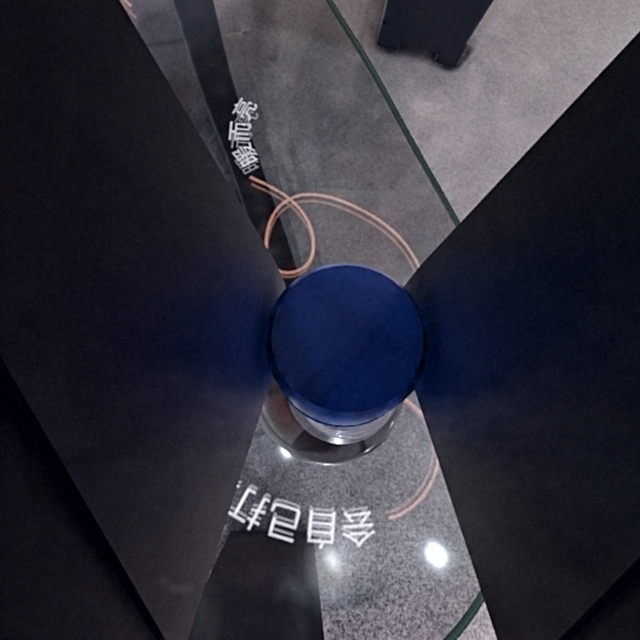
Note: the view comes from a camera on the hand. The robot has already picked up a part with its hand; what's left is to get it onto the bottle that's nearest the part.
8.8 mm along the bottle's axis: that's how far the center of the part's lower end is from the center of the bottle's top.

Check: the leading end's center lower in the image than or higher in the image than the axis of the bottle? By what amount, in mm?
6.2 mm higher
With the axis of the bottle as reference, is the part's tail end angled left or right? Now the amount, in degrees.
4 deg left
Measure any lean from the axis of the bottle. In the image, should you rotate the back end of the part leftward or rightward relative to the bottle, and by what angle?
Rightward, 4°
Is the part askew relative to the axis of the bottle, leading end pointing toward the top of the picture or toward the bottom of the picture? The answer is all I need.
Down
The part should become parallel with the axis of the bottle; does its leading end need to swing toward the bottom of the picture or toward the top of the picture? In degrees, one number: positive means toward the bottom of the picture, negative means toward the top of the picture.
-7
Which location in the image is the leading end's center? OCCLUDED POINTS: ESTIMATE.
(342, 356)
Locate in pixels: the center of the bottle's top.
(350, 384)
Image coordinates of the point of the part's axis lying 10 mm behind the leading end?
(344, 346)
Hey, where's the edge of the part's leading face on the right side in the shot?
(410, 356)
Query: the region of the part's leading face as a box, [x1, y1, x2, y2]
[274, 294, 410, 427]
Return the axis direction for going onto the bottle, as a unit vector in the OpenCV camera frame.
[-0.06, 0.18, 0.98]
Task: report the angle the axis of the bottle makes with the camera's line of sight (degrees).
8
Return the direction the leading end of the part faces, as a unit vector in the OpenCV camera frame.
[0.01, 0.31, 0.95]
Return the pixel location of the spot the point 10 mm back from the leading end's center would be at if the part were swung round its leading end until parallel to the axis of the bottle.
(348, 352)
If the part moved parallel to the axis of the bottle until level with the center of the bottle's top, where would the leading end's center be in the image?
(337, 359)
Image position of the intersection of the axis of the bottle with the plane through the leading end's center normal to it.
(356, 384)
